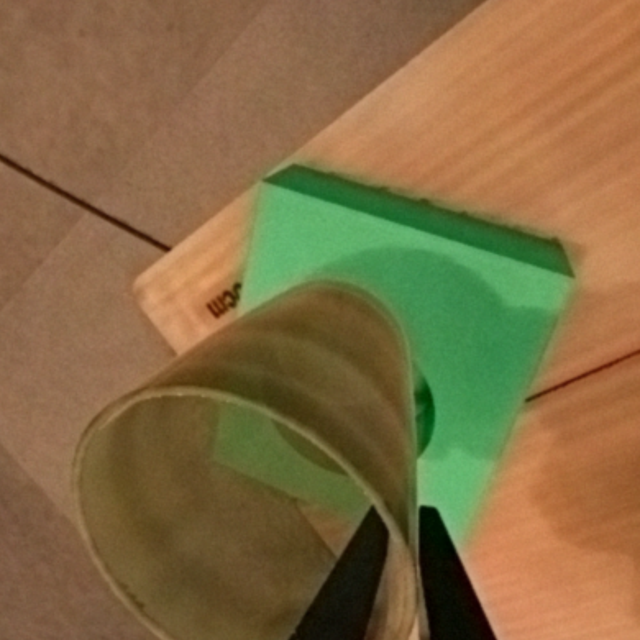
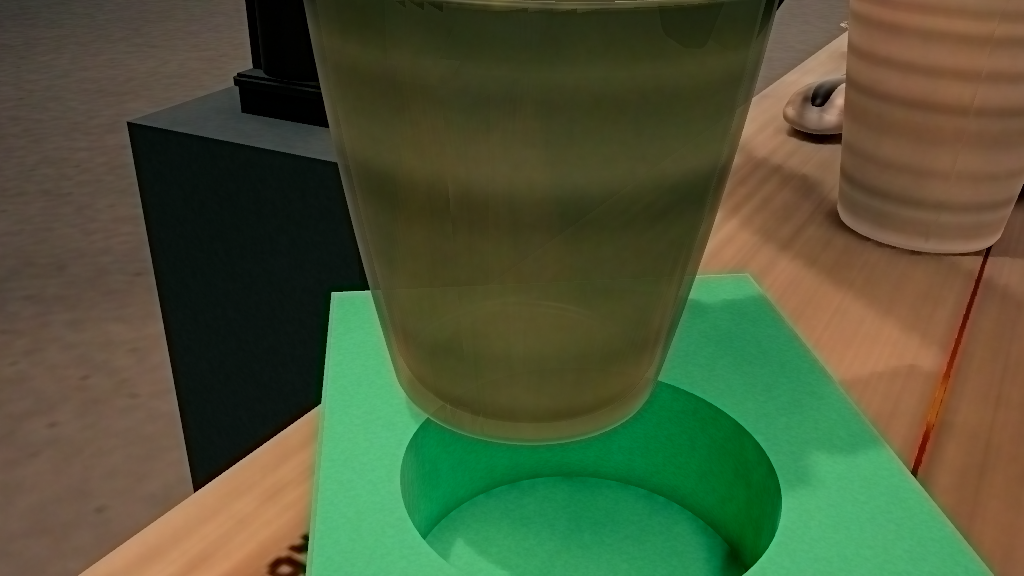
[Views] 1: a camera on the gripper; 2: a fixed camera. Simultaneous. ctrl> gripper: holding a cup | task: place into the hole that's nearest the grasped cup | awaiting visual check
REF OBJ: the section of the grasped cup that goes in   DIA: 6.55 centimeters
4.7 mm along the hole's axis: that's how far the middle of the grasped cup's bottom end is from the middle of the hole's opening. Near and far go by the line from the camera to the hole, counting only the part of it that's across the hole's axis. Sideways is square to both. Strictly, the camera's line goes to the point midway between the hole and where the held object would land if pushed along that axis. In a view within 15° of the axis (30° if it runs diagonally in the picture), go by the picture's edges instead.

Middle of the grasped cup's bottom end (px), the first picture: (336, 343)
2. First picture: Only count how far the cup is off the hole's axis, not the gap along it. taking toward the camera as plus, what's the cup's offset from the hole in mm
+26 mm
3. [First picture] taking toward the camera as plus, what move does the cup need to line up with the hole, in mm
-26 mm
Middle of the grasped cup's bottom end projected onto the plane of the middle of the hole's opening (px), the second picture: (525, 389)
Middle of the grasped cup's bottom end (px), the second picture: (525, 370)
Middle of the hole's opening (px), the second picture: (588, 468)
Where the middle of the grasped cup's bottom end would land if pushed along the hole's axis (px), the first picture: (340, 337)
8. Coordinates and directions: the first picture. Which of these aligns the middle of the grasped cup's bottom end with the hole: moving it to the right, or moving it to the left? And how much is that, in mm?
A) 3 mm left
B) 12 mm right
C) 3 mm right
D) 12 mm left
B
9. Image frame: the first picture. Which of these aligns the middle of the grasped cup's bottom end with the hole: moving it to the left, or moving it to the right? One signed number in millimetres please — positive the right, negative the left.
12
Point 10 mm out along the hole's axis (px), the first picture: (337, 419)
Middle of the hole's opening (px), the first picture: (344, 402)
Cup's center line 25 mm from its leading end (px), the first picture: (314, 386)
